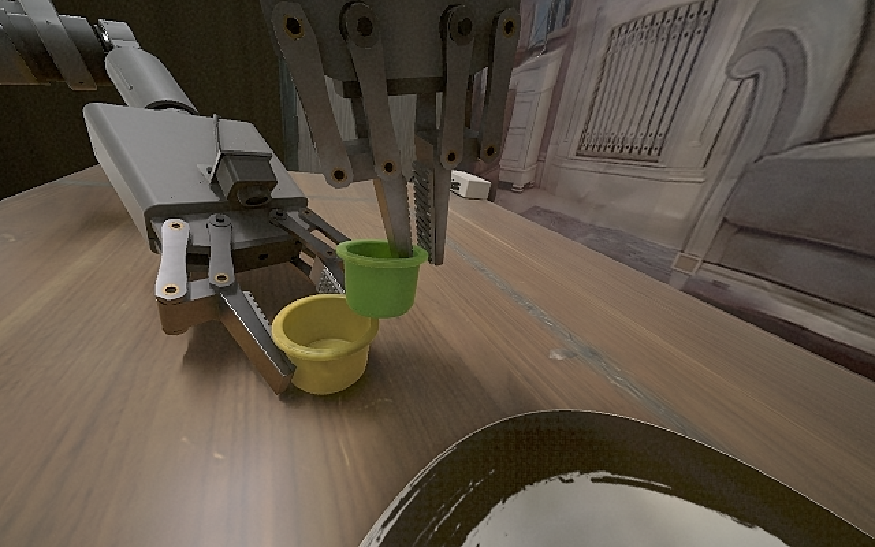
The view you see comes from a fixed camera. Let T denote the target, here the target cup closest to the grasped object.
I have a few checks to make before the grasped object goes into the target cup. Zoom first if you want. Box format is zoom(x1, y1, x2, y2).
zoom(220, 140, 500, 420)
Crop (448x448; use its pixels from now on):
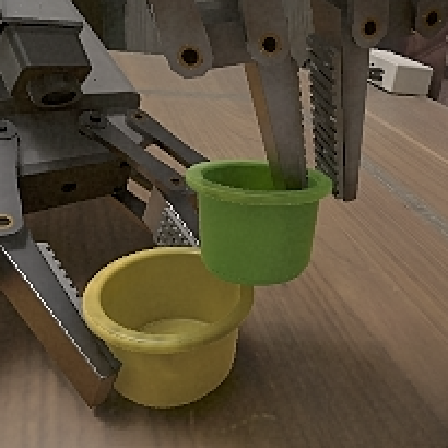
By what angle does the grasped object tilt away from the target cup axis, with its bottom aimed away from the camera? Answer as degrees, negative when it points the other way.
-9
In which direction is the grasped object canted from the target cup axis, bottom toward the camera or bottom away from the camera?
toward
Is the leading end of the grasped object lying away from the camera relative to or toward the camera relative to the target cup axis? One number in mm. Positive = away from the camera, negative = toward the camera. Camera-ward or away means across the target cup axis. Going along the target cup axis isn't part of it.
9
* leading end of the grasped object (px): (256, 263)
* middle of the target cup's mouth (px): (173, 287)
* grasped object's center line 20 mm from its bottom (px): (259, 213)
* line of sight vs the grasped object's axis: 65 deg
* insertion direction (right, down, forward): [-0.17, 0.88, 0.44]
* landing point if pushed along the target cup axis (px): (255, 273)
